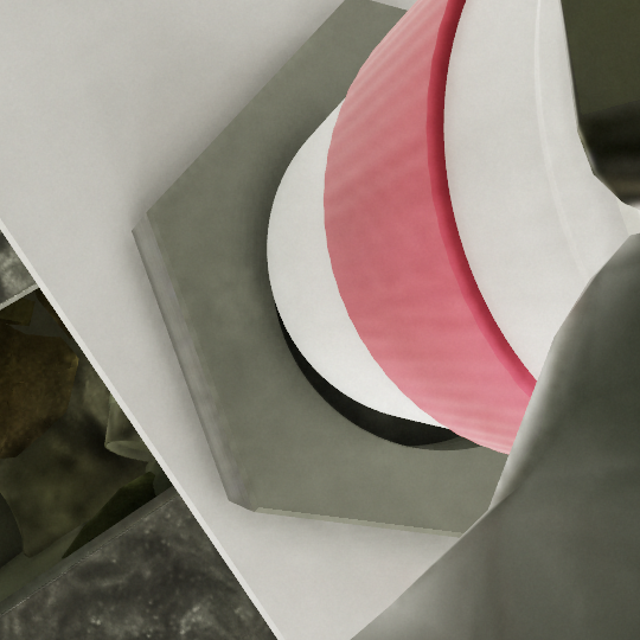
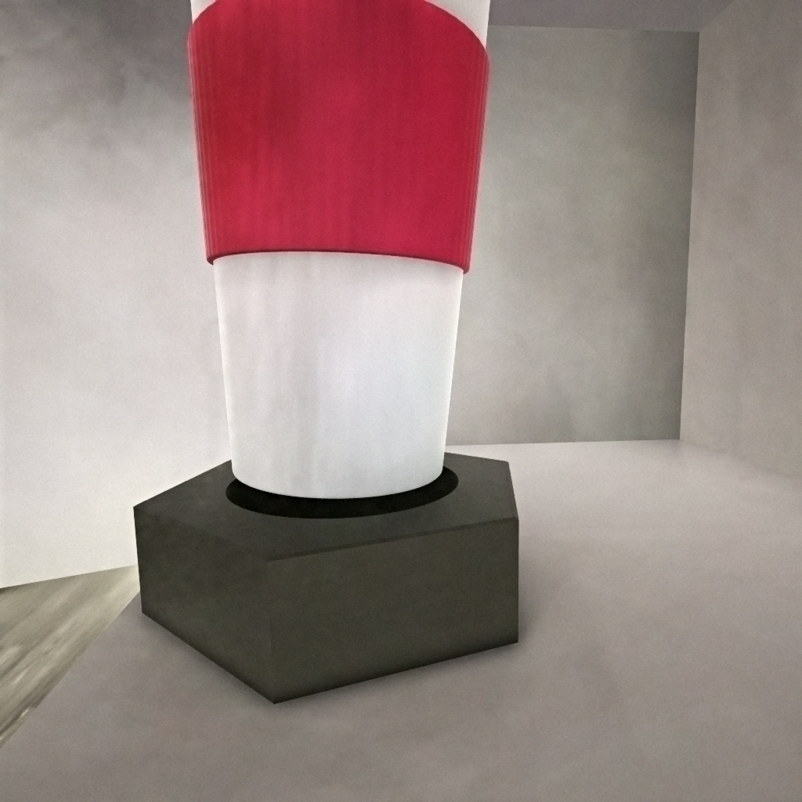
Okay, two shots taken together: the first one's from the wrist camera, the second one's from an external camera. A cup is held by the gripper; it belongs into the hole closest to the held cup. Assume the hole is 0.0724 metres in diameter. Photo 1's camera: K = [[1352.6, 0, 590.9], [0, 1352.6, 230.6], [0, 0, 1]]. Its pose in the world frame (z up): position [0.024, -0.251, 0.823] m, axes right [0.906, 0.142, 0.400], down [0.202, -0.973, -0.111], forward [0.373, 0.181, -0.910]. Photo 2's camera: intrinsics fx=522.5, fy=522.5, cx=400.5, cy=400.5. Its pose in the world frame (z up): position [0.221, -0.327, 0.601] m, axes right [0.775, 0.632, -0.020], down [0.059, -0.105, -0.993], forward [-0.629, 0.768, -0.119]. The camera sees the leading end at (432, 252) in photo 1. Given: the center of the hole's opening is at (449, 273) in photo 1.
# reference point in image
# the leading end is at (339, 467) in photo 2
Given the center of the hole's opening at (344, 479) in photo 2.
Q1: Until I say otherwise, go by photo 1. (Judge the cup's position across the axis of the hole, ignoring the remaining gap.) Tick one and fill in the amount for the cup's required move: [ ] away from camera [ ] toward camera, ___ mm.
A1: Away from camera, 3.2 mm

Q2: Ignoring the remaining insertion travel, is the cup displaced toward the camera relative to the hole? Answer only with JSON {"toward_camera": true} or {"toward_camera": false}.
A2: {"toward_camera": true}

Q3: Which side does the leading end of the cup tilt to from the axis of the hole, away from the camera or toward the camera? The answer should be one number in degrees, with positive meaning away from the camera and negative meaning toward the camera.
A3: -3

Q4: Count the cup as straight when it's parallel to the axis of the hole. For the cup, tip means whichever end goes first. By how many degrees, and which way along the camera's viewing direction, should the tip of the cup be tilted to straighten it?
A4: 3° away from the camera
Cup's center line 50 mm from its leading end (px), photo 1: (530, 222)
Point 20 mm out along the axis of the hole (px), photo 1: (480, 264)
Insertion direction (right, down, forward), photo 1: [-0.40, 0.11, 0.91]
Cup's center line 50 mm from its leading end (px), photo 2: (341, 313)
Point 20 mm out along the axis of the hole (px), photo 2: (342, 418)
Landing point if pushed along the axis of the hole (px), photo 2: (340, 475)
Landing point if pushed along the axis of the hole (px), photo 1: (428, 254)

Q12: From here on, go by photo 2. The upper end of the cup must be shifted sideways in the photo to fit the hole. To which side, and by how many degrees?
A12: Left, 2°

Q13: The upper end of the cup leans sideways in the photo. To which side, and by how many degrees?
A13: Right, 2°
